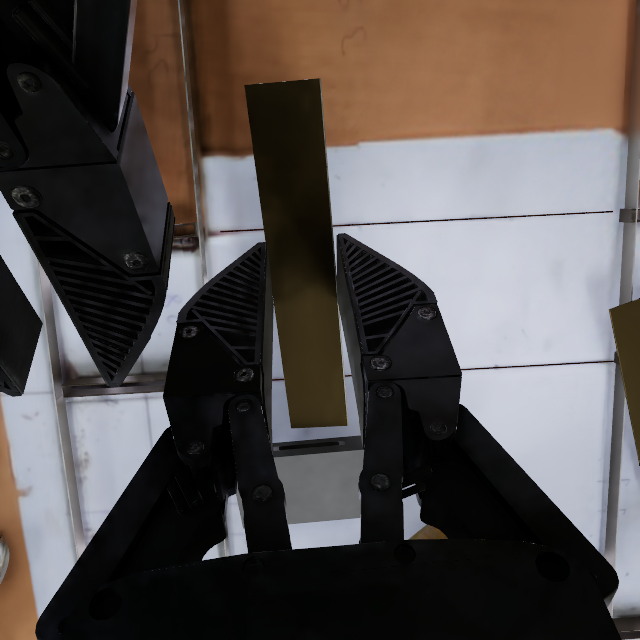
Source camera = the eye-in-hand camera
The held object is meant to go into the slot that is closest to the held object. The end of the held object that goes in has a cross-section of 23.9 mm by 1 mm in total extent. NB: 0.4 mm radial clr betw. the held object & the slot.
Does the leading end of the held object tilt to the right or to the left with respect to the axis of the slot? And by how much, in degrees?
1° right

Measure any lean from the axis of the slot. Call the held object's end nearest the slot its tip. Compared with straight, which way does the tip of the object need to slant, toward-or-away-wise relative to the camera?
Away from the camera

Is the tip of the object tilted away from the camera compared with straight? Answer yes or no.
no

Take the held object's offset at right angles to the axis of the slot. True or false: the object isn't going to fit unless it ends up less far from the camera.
True

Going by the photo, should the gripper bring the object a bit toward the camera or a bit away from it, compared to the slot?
A bit toward the camera, 5.8 mm.

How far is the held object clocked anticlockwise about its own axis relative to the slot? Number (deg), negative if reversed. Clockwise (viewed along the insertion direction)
-5

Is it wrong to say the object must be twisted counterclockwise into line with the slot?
No

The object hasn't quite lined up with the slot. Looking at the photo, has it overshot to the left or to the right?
It has overshot to the right.

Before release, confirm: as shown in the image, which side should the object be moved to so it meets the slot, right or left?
Left

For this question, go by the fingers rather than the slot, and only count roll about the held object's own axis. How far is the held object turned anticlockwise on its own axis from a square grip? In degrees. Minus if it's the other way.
-5

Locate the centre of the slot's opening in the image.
[309, 445]

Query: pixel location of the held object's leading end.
[319, 426]

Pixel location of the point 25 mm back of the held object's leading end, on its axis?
[314, 375]

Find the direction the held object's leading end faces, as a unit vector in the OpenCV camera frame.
[0.09, 0.88, 0.46]

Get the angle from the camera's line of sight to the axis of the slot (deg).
43

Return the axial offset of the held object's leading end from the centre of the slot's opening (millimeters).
4.4

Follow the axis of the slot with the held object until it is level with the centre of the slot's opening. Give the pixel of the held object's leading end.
[320, 434]

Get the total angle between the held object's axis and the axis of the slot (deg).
8
